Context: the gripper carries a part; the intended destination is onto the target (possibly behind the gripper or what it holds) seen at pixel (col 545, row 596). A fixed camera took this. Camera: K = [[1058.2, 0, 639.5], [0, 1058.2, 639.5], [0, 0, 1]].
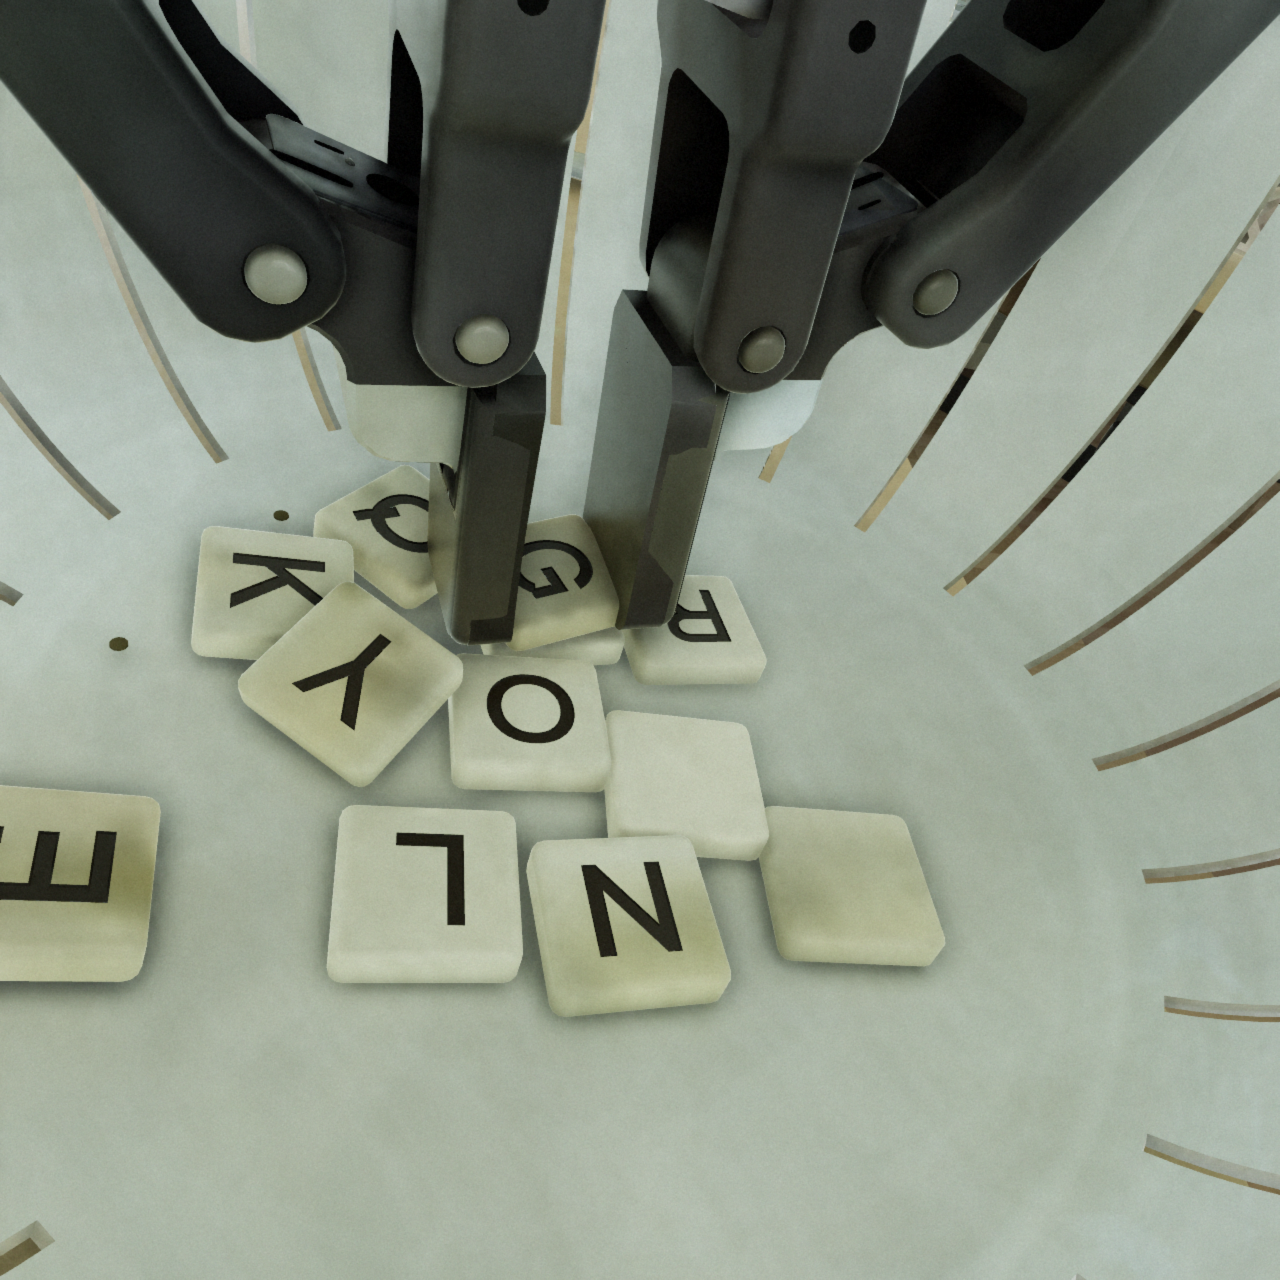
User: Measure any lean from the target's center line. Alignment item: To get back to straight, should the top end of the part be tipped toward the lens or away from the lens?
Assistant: The top end should be tipped 3° away from the lens.
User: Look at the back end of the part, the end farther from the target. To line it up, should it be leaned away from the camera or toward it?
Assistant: Away
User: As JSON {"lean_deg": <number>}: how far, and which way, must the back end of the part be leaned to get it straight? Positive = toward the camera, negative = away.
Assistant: {"lean_deg": -3}
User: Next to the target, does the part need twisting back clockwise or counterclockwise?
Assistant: clockwise
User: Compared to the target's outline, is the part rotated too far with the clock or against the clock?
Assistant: against
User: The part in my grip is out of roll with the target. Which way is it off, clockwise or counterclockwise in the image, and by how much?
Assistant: Counterclockwise, by 12°.
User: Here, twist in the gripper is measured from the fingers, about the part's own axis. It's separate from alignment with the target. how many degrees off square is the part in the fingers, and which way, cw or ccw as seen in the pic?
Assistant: 13° ccw
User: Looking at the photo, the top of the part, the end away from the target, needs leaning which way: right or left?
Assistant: right
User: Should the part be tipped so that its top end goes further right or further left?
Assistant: right
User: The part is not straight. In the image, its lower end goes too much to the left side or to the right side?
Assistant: right
